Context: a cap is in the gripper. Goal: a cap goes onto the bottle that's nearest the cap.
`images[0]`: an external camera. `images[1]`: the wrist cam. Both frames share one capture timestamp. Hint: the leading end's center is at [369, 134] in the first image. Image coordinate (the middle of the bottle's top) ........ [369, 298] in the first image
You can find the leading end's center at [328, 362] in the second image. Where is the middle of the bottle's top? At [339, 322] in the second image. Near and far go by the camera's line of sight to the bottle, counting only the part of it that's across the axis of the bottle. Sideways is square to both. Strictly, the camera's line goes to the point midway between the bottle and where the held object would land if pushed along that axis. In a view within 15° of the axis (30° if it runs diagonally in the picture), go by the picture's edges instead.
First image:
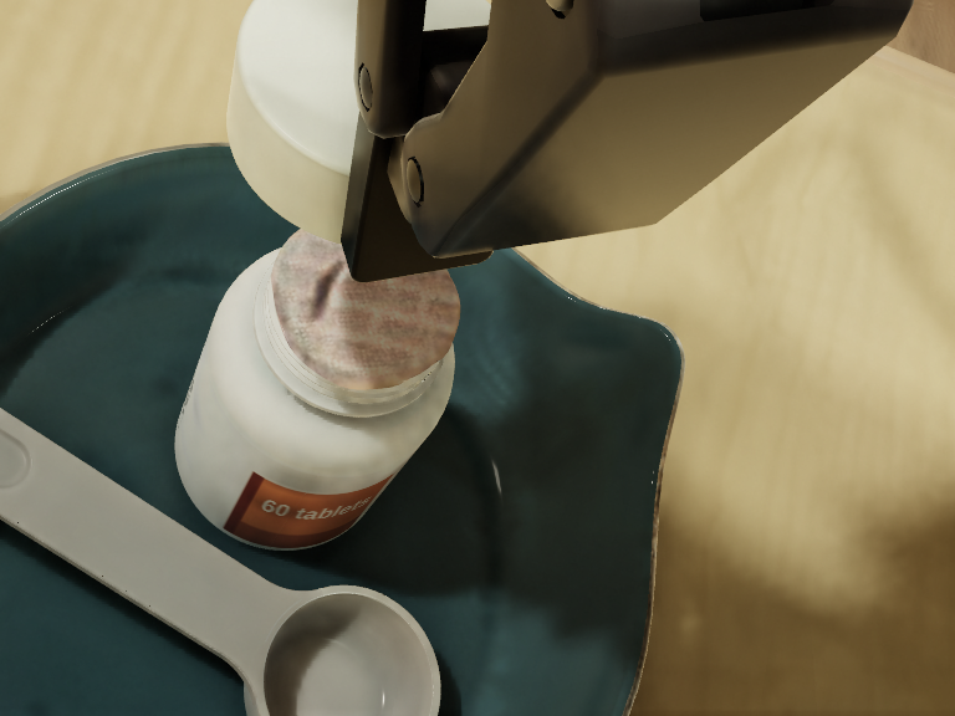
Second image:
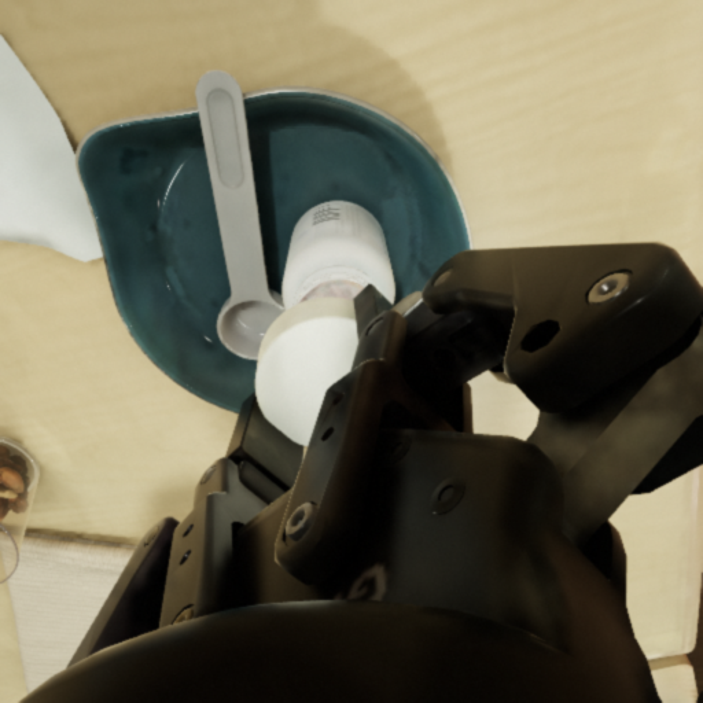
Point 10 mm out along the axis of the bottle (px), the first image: [382, 274]
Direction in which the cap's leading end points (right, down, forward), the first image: [-0.23, 0.50, 0.84]
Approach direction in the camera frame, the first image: [-0.31, 0.40, 0.86]
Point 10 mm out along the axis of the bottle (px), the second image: [339, 334]
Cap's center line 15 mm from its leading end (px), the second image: [330, 384]
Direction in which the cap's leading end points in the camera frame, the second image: [-0.08, -0.41, 0.91]
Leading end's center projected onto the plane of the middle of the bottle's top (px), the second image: [329, 295]
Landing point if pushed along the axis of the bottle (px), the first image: [303, 276]
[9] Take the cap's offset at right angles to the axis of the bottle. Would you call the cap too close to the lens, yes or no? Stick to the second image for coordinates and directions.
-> Yes
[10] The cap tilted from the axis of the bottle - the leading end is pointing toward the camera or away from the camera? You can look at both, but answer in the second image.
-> Away
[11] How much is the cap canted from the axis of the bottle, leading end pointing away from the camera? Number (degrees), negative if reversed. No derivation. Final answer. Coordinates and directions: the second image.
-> +7
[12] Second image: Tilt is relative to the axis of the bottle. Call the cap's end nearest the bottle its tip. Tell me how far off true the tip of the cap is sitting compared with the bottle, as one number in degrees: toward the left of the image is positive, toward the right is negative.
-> 3°
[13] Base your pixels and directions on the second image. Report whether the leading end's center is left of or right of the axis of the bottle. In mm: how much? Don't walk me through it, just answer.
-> Left, 3.8 mm
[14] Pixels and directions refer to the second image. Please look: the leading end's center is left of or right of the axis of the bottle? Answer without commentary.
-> Left
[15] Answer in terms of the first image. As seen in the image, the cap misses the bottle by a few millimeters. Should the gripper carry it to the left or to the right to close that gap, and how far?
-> To the right, 12.6 mm
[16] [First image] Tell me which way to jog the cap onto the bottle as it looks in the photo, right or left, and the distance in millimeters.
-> Right, 12.6 millimeters
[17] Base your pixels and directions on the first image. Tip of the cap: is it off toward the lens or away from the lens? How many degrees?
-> Toward the lens, 4°
